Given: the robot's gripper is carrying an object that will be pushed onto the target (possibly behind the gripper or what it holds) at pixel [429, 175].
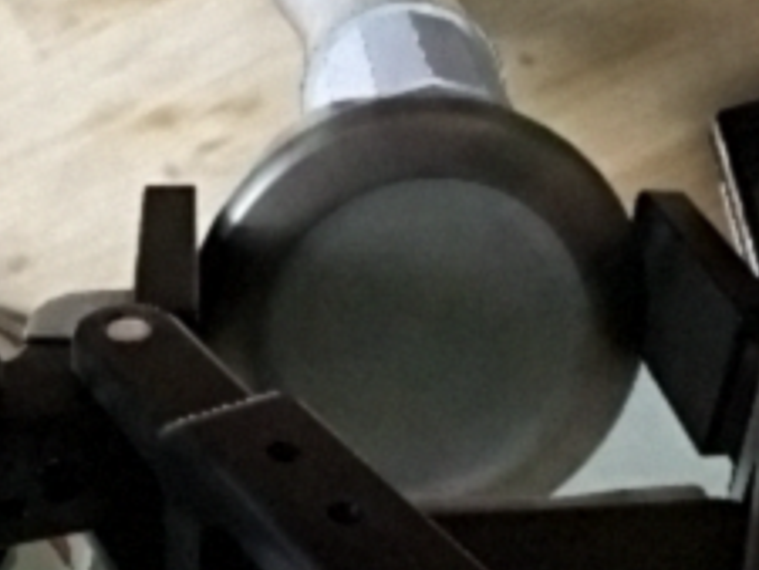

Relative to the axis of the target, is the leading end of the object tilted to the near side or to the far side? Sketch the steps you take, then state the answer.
Leading end at (366,226)
50 mm back along its center line: (411,311)
If it were straight, that would be at (399,392)
The difference has a component of 68.2 px to the near side
At about 5.49 px/mm, that's 68.2 / 5.49 = 12.4 mm
Its rear end leans asin(12.4 / 50) = 14° that way, so its leading end points to the far side
Final answer: Far side
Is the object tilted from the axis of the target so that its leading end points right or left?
Left
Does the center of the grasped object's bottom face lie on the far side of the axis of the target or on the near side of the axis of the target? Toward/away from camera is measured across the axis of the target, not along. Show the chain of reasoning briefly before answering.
Leading end at (366,226), target at (429,175)
Gap along the axis ≈ 22.7 mm
Pushed straight on, it lands at (355,169)
Its miss has a component of 24.7 px to the near side
Scale that way ≈ 4.41 px/mm
Offset = 24.7 / 4.41 = 5.6 mm
Final answer: Near side
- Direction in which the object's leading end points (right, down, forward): [0.01, -0.20, 0.98]
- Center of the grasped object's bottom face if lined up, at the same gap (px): (447,232)
